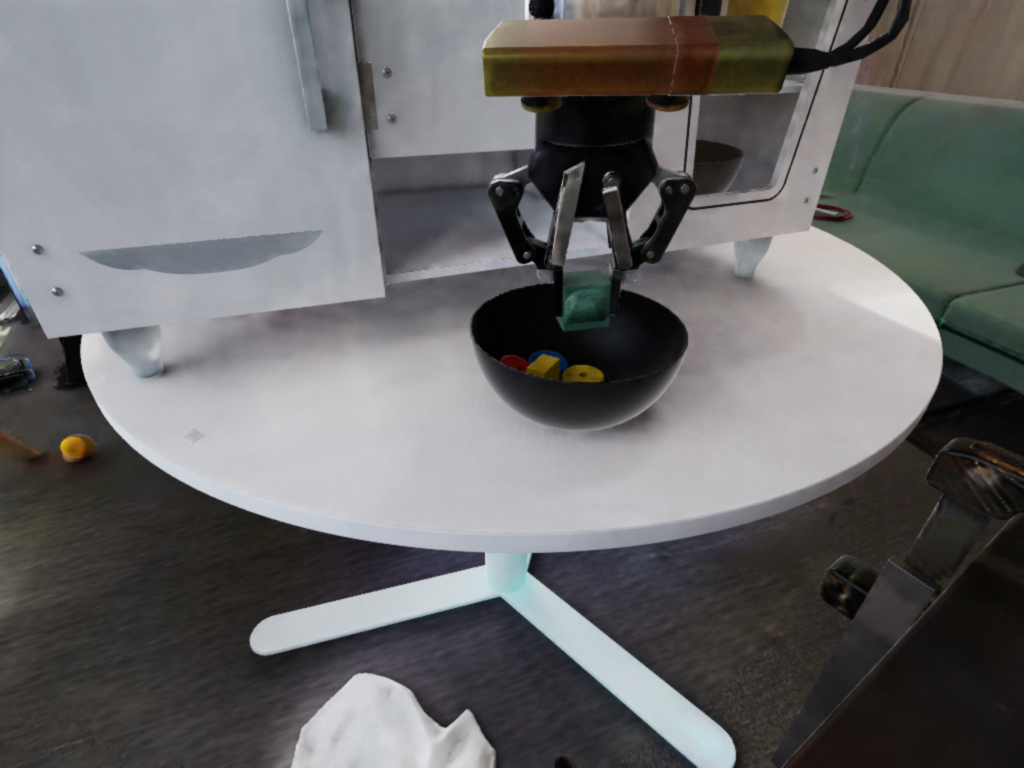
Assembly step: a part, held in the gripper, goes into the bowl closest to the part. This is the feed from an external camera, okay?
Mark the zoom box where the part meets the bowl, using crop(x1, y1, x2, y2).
crop(380, 150, 820, 590)
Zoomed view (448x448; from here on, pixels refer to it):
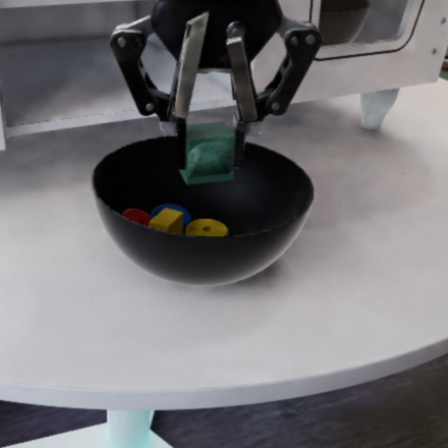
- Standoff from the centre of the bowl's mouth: 3.8 mm
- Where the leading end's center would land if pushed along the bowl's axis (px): (204, 178)
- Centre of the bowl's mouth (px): (200, 177)
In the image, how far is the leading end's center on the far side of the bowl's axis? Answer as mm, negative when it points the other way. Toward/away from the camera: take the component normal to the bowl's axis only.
-0.6
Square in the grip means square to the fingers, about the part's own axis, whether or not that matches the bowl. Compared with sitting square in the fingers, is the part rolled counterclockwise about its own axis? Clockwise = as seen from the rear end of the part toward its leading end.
Yes
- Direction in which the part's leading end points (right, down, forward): [0.03, 0.84, 0.54]
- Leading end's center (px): (204, 174)
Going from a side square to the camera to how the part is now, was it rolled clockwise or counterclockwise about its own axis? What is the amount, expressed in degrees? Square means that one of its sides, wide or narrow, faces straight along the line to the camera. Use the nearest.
17° counterclockwise
